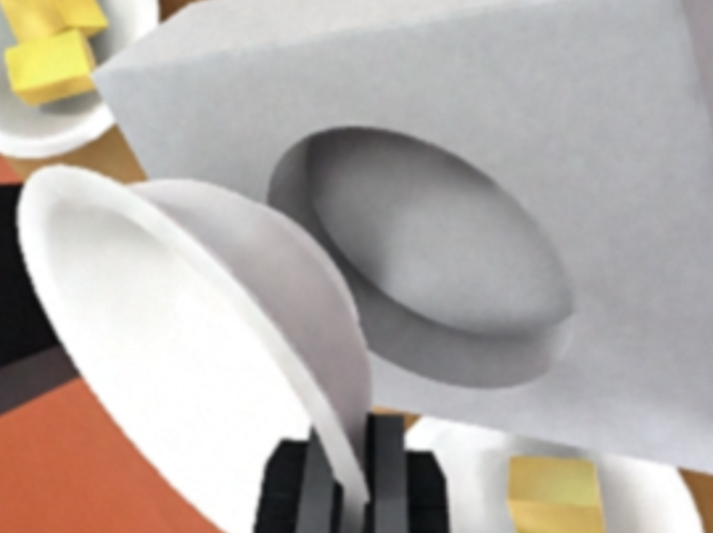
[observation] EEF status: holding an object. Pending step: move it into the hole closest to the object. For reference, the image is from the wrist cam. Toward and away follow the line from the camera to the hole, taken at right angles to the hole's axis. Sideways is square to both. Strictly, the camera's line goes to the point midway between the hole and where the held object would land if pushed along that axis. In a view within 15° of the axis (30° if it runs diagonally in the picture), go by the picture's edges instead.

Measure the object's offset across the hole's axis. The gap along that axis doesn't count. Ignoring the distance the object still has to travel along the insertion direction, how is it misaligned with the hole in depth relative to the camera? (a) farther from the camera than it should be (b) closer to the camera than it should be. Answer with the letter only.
a
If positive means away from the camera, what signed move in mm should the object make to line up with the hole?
-14.0 mm
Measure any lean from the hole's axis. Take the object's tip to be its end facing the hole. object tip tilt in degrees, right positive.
8
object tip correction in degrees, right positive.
-8
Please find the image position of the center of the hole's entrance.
[406, 267]
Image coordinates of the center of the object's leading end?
[285, 280]
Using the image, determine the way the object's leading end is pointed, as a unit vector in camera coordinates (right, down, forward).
[0.63, -0.46, 0.62]
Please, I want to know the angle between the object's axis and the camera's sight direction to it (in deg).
61
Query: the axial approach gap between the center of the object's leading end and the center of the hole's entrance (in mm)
12.3
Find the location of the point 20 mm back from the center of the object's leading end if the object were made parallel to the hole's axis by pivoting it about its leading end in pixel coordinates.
[231, 346]
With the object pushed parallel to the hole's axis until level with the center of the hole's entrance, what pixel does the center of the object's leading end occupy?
[314, 244]
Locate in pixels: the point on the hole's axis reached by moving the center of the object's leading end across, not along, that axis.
[380, 307]
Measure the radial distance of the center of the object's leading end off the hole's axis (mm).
23.9
